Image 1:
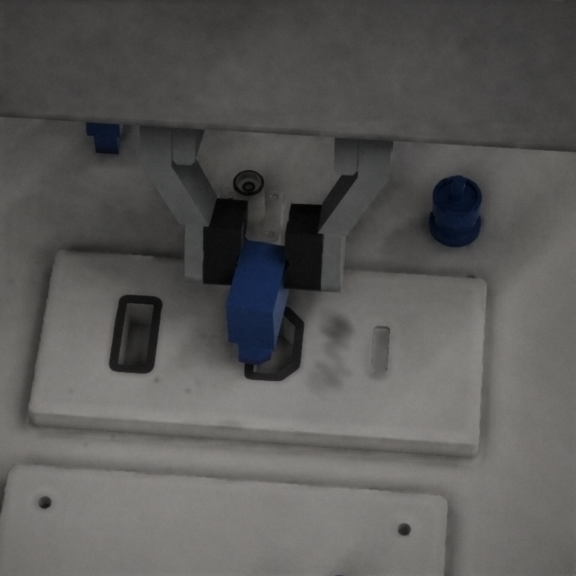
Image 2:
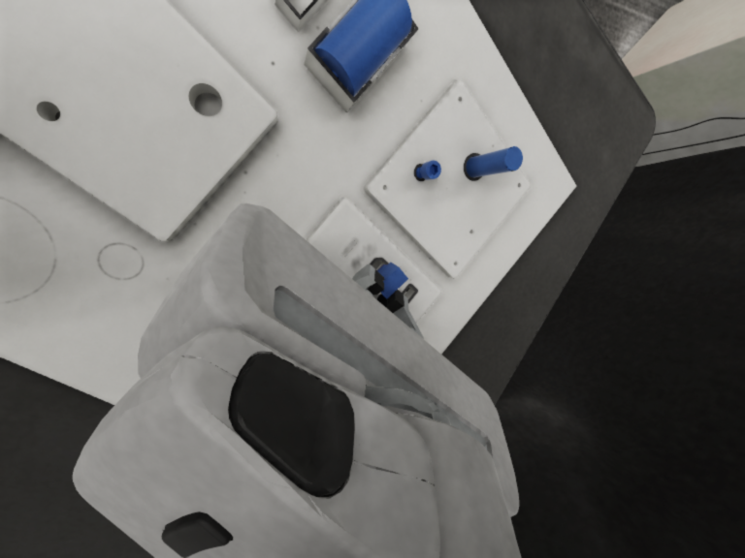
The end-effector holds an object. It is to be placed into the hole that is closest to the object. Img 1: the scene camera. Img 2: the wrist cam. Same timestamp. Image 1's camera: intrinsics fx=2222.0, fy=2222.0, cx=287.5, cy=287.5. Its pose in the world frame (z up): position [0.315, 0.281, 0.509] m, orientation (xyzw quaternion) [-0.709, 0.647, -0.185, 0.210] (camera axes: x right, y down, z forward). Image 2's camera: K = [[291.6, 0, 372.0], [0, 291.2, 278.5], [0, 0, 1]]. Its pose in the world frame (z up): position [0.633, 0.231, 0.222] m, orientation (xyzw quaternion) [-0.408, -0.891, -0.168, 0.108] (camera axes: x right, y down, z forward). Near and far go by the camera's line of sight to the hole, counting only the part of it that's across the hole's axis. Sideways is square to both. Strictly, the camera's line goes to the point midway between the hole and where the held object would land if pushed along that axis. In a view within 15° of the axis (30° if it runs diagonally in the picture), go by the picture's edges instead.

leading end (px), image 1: (261, 337)
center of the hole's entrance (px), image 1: (274, 342)
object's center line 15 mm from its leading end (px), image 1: (259, 303)
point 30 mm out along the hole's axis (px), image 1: (272, 280)
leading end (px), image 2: (380, 273)
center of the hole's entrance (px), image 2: (375, 270)
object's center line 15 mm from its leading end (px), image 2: (386, 278)
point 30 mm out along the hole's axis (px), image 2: (389, 278)
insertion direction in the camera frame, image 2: [-0.33, -0.21, 0.92]
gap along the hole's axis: 3 mm
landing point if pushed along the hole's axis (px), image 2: (378, 272)
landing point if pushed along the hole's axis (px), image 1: (261, 344)

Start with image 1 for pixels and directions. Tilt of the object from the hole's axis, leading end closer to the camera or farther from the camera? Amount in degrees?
3.8 deg closer

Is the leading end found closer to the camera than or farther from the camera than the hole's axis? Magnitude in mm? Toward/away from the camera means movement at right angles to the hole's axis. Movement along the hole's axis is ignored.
0 mm
